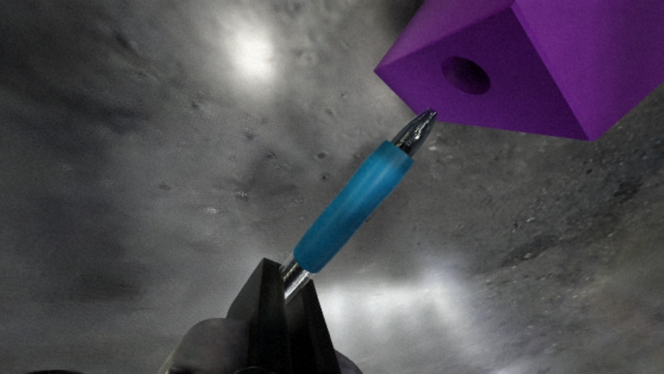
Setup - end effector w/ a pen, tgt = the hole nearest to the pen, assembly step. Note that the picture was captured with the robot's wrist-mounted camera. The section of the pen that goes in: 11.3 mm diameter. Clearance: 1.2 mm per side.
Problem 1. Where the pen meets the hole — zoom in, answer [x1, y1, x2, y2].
[300, 0, 570, 270]
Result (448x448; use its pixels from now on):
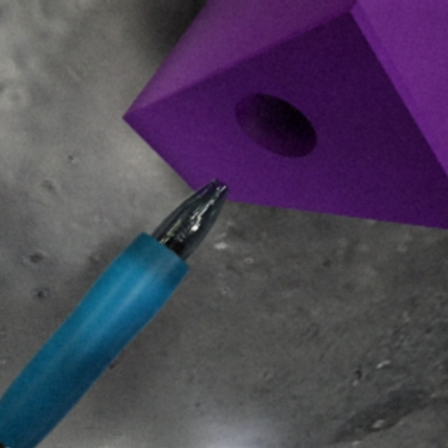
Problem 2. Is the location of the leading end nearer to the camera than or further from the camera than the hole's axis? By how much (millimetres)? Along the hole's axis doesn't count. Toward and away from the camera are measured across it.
nearer, 4.7 mm
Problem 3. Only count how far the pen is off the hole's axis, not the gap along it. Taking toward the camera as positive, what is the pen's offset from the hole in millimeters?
4.7 mm
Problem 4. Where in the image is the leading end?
(221, 185)
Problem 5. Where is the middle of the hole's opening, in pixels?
(272, 127)
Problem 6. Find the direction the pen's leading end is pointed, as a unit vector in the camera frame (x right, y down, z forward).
[0.60, -0.76, -0.23]
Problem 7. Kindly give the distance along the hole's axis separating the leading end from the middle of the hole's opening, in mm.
12.2 mm
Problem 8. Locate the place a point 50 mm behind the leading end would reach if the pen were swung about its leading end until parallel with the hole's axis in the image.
(24, 412)
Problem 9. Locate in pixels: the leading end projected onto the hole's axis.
(215, 193)
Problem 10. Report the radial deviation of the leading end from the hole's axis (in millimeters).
4.7 mm
